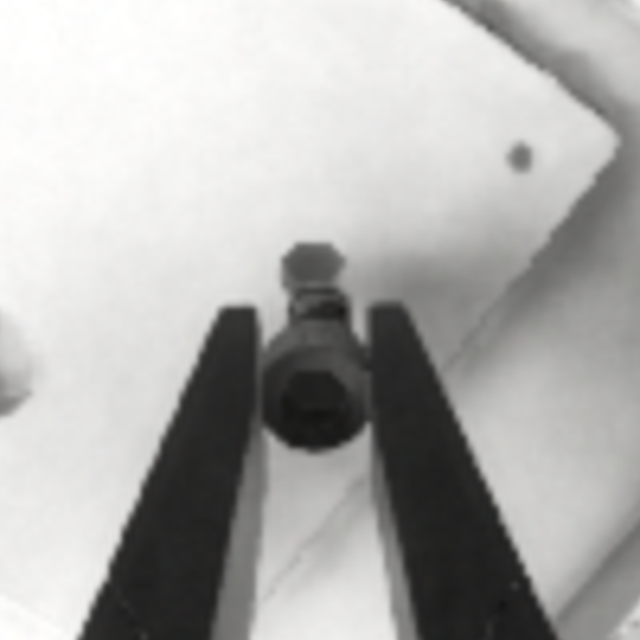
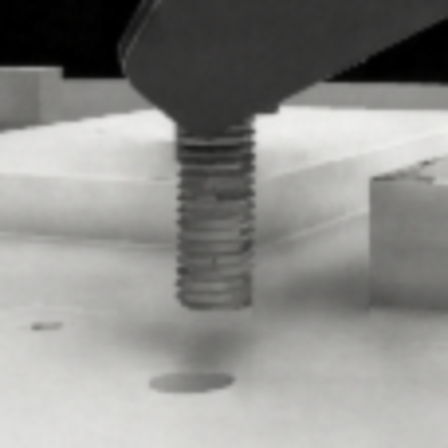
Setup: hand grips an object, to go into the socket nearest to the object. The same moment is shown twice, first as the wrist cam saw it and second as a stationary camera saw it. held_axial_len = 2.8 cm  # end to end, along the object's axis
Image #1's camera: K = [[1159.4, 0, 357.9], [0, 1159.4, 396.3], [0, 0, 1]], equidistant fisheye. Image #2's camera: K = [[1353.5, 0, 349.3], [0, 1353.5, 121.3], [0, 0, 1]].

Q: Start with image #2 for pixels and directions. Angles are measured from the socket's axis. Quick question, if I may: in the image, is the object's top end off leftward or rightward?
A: It is off 2° rightward.

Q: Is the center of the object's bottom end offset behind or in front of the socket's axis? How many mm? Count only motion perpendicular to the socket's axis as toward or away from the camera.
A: 0.7 mm behind

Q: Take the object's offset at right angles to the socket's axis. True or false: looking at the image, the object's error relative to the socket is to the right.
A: True

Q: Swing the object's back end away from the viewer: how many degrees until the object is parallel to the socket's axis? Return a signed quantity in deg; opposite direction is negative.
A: +1
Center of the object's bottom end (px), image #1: (318, 310)
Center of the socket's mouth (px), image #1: (313, 273)
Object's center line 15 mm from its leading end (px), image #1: (317, 353)
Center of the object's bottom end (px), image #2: (214, 302)
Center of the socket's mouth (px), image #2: (191, 380)
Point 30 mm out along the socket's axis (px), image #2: (184, 94)
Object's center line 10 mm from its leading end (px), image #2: (215, 208)
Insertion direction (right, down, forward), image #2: [0.01, 1.00, 0.10]
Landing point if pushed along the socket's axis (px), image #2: (215, 377)
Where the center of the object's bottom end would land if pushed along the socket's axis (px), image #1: (317, 291)
